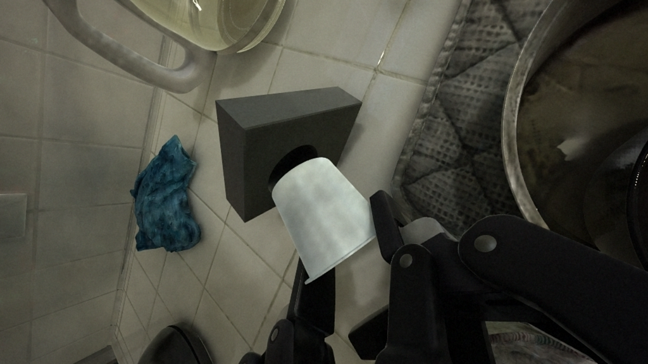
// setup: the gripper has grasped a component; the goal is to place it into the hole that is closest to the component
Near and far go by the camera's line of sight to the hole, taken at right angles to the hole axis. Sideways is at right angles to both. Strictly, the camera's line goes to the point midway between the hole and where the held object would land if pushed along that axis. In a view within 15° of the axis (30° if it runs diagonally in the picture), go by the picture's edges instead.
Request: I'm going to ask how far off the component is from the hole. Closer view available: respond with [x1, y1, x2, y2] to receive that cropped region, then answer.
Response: [190, 80, 450, 340]
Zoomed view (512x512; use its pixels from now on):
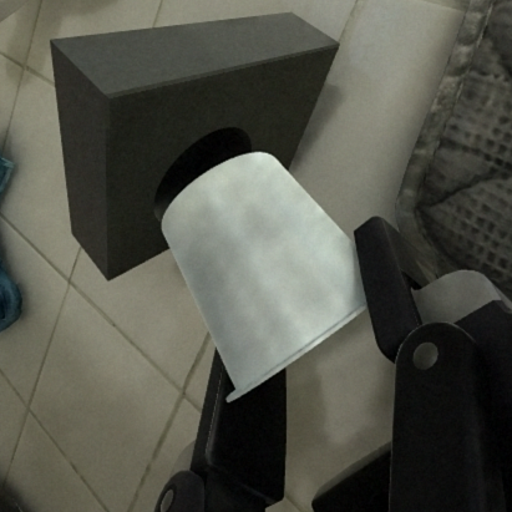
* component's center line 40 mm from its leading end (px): (304, 321)
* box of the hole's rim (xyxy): [153, 127, 251, 225]
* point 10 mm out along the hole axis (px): (225, 197)
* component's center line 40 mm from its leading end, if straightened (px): (327, 299)

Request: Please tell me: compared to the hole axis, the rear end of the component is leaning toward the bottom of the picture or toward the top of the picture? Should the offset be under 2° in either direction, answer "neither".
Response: down
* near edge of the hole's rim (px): (180, 153)

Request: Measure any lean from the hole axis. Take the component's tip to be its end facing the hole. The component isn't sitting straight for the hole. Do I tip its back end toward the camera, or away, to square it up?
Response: Toward

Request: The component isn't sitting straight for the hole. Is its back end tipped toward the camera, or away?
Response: Away
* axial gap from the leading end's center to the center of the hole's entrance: 17.4 mm
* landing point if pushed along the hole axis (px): (181, 156)
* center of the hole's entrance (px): (206, 179)

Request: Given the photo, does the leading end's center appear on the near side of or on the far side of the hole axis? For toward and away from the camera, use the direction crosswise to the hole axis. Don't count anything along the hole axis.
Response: near side

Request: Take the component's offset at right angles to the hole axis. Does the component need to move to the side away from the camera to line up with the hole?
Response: Yes
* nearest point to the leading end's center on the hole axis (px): (240, 212)
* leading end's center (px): (219, 194)
